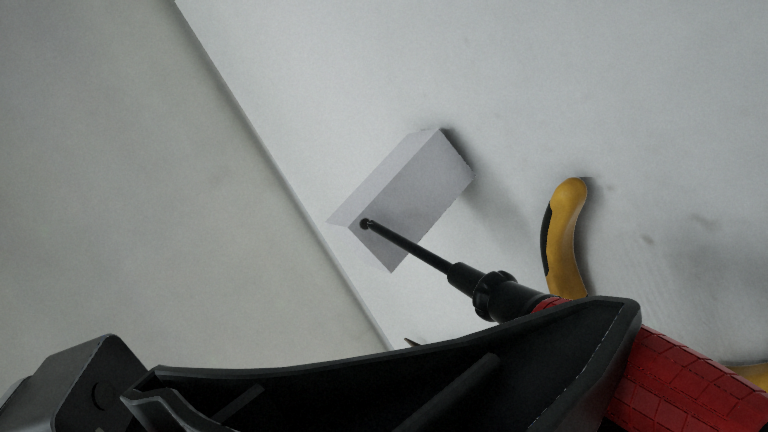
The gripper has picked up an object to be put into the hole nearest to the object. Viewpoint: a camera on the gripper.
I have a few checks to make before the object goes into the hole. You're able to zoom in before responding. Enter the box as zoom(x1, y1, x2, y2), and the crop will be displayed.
zoom(330, 160, 430, 260)
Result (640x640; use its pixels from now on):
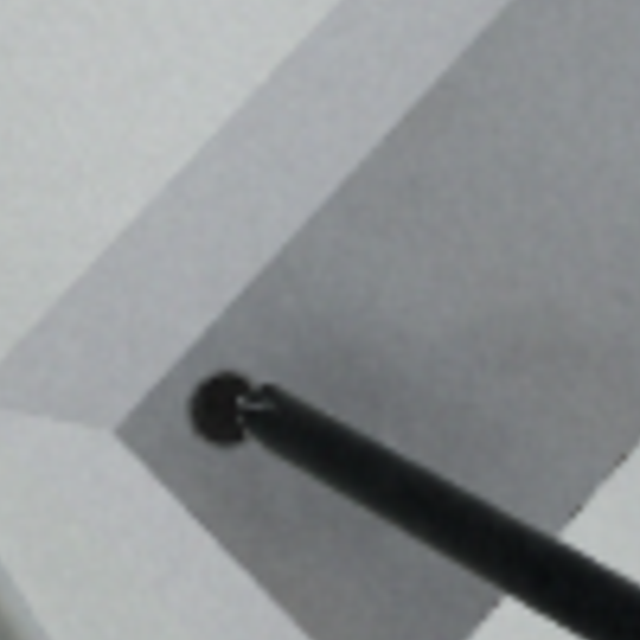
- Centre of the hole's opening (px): (225, 409)
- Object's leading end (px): (244, 401)
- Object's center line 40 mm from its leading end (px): (526, 564)
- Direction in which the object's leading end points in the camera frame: [-0.46, -0.24, 0.86]
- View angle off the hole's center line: 23°
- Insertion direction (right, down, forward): [-0.42, -0.06, 0.91]
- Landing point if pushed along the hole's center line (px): (190, 391)
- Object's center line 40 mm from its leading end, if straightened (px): (502, 448)
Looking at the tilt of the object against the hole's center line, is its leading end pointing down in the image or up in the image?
Up
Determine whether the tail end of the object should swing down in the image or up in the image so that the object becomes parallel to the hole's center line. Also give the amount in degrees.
Up, 10°
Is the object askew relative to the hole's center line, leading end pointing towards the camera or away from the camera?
Towards
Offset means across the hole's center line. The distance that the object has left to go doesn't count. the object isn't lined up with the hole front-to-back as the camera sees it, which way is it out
forward, toward the camera
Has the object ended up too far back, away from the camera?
No
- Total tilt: 11°
